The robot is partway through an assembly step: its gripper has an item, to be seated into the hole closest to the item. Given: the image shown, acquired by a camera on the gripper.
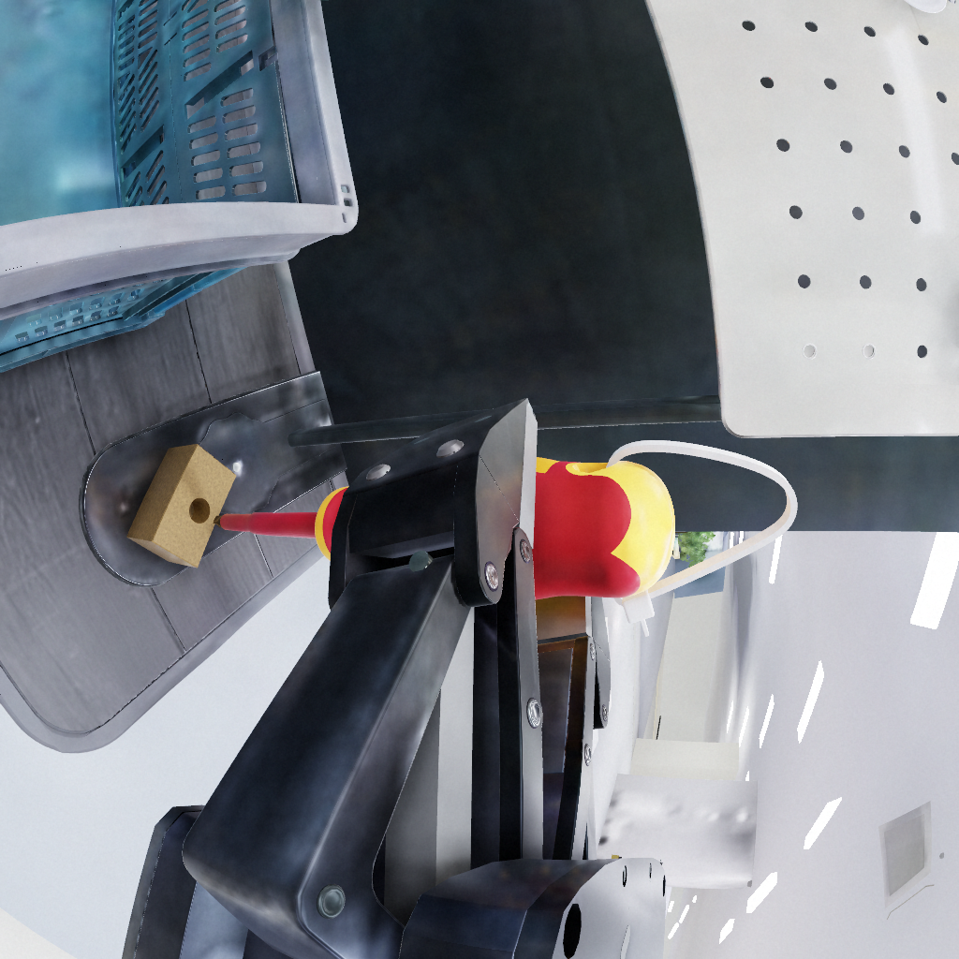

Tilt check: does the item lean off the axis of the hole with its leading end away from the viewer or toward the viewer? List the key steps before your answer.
If it were straight, the item would be seen about 33° from end-on
It's seen about 22° from end-on
Its rear end leans 33 - 22 = 11° toward the viewer, so its leading end points away from the viewer
Answer: away
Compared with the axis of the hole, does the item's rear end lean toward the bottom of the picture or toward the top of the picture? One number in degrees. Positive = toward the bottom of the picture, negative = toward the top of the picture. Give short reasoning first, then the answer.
Leading end at [214, 521]
50 mm back along its center line: [260, 524]
If it were straight, that would be at [278, 525]
The difference has a component of 0.7 px toward the top of the picture
At about 2.43 px/mm, that's 0.7 / 2.43 = 0.3 mm
Its rear end leans asin(0.3 / 50) = 0° that way
Answer: 0
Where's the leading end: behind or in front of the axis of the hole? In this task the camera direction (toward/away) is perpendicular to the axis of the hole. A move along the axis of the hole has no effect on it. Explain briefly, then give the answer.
Leading end at [214, 521], hole at [199, 510]
Gap along the axis ≈ 5.0 mm
Pushed straight in, it lands at [209, 520]
Its miss has a component of 9.8 px away from the viewer
Scale that way ≈ 1.63 px/mm
Offset = 9.8 / 1.63 = 6.0 mm
Answer: behind
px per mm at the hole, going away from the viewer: 1.7
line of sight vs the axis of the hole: 32 degrees
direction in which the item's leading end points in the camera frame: [-0.81, 0.05, 0.58]
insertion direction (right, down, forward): [-0.91, 0.02, 0.42]
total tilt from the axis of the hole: 11 degrees
